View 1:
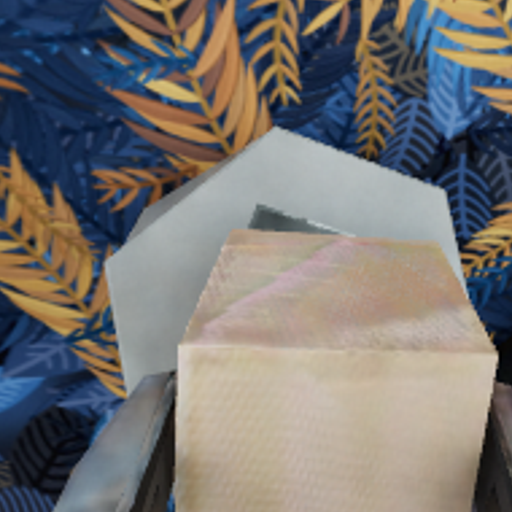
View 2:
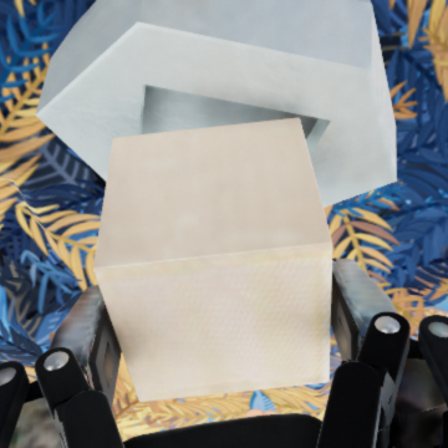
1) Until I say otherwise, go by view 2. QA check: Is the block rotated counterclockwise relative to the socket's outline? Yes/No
Yes

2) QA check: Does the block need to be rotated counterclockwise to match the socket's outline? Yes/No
No

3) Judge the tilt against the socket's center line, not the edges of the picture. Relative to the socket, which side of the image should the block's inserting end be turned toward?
Right

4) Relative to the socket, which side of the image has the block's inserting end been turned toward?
Left

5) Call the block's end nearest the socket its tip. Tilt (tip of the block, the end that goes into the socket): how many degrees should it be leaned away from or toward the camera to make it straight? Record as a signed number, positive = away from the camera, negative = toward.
-25°

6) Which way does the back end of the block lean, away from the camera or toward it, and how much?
Toward the camera, 25 degrees.
